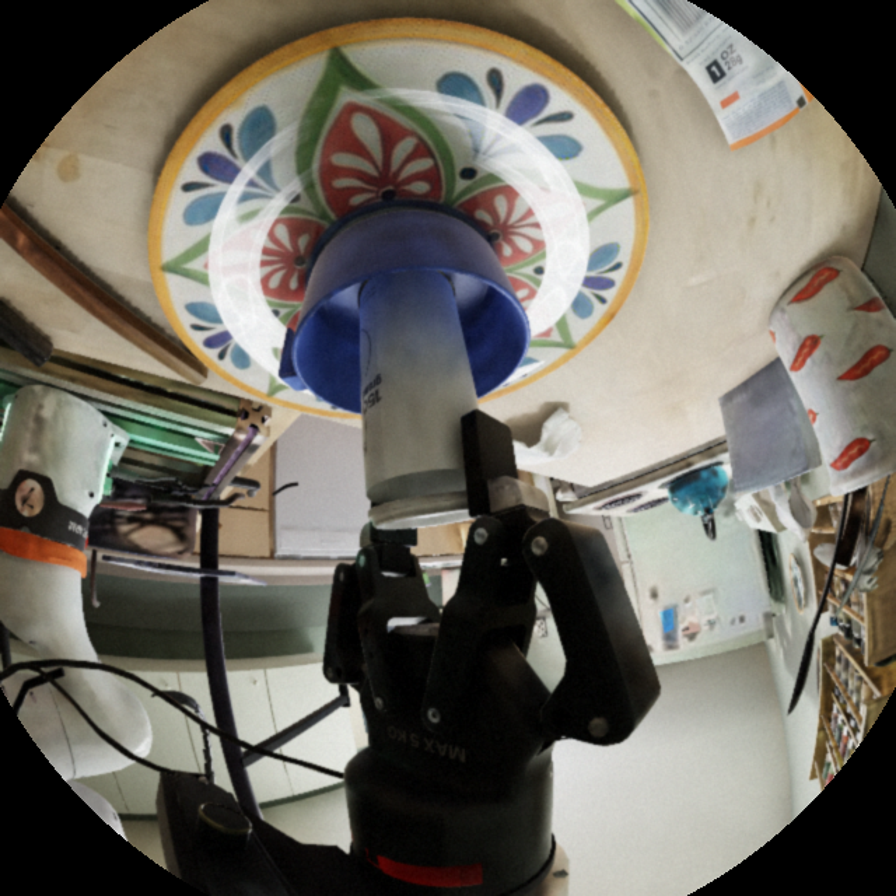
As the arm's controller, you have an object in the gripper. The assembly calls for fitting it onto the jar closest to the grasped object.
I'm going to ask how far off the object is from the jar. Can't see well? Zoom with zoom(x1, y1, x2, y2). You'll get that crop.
zoom(250, 360, 500, 610)
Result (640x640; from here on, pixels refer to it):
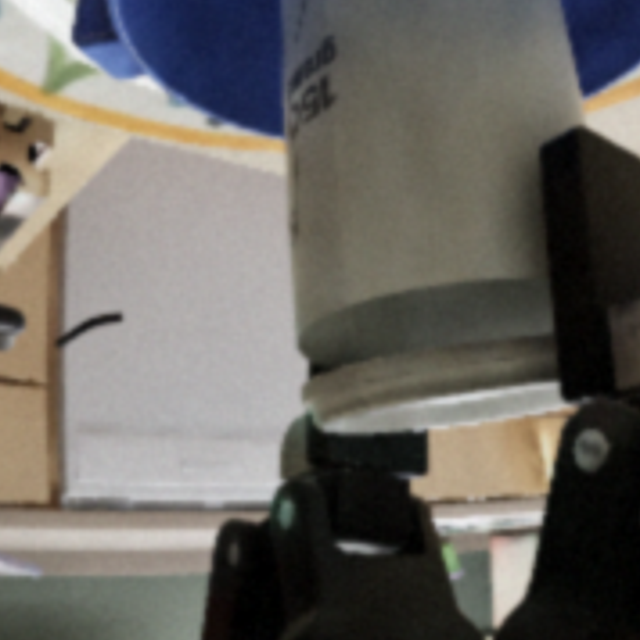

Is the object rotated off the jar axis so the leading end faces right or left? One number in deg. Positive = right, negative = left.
-0.7

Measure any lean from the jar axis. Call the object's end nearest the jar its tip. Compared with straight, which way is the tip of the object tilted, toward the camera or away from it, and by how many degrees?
Toward the camera, 5.2°
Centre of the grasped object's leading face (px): (470, 370)
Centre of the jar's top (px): (462, 335)
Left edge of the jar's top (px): (299, 355)
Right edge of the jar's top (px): (624, 313)
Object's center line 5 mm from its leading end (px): (475, 403)
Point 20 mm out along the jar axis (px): (479, 466)
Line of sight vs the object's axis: 82.1°
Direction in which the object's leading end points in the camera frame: [-0.15, -0.95, 0.29]
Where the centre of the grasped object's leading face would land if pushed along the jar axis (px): (466, 334)
